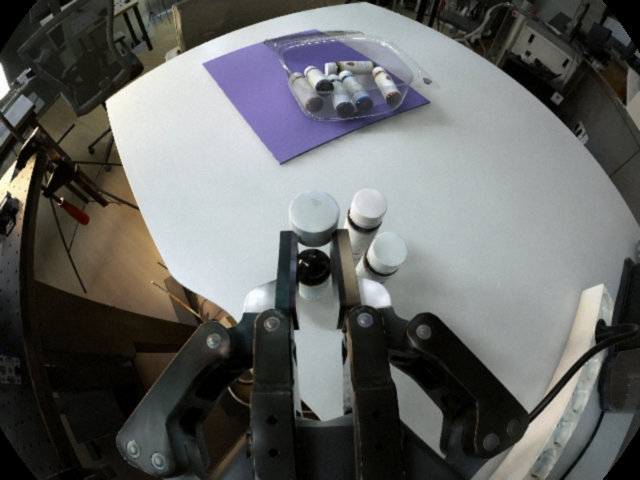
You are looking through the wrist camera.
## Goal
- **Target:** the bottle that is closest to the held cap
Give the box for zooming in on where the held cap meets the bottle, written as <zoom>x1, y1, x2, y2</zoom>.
<zoom>240, 170, 360, 290</zoom>
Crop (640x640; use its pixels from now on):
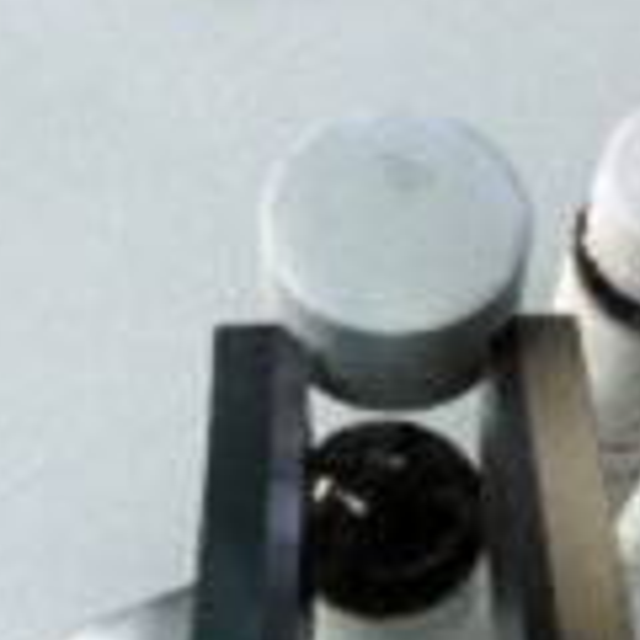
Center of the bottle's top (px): (386, 491)
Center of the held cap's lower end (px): (393, 299)
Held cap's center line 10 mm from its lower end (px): (395, 238)
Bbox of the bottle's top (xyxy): [309, 420, 462, 566]
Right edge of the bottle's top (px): (463, 492)
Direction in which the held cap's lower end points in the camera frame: [-0.03, 0.44, 0.90]
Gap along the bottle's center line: 32 mm
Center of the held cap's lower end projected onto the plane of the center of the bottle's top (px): (392, 428)
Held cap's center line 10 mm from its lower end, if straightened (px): (394, 244)

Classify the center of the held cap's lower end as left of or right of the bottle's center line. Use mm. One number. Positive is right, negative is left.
+1

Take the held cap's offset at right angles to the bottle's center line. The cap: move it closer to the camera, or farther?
Closer
